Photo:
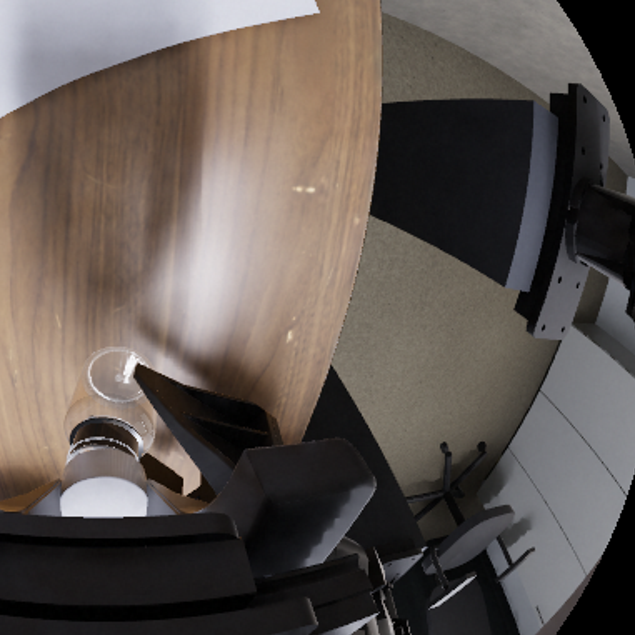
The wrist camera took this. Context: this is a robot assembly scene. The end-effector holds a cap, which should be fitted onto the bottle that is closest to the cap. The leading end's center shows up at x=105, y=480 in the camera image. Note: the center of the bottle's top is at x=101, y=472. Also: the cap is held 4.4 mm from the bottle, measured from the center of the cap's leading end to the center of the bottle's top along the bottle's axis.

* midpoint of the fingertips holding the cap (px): x=101, y=487
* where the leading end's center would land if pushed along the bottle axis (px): x=106, y=472

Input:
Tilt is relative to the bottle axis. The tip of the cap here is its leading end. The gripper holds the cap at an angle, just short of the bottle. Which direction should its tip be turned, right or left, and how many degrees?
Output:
Right, 7 degrees

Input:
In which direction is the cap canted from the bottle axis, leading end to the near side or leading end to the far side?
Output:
far side
